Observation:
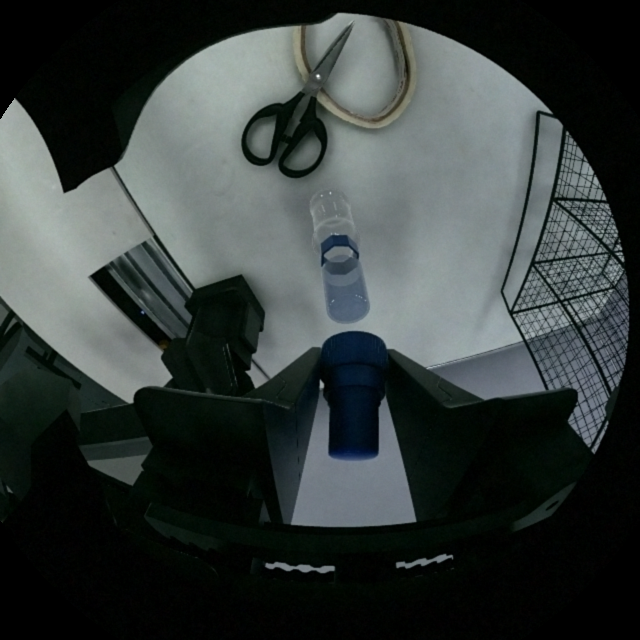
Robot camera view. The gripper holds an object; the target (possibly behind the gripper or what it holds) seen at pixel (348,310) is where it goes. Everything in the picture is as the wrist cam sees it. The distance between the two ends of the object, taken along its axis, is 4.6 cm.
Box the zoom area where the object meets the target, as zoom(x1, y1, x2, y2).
zoom(230, 270, 480, 520)
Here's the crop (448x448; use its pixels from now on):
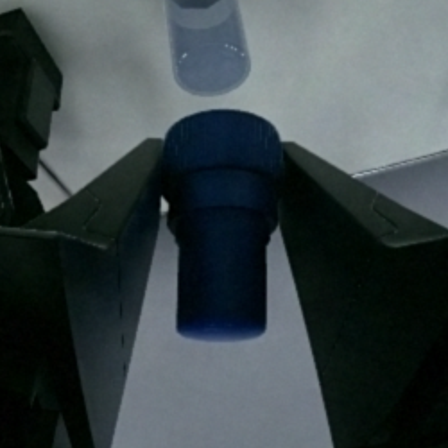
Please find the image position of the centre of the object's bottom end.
[222, 144]
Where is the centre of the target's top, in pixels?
[212, 72]
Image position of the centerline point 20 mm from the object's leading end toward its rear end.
[222, 220]
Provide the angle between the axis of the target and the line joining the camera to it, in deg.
48
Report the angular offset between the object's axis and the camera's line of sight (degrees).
56
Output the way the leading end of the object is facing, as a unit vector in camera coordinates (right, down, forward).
[0.07, -0.76, 0.65]
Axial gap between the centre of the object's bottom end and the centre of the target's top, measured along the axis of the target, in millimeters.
19.3 mm
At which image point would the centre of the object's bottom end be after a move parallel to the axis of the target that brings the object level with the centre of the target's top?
[212, 83]
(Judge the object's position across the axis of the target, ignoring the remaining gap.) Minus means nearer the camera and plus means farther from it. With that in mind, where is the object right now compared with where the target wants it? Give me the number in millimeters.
+4.4 mm
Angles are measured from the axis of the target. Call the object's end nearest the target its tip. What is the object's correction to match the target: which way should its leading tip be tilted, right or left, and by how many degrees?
Left, 6 degrees
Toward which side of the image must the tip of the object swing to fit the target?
Left
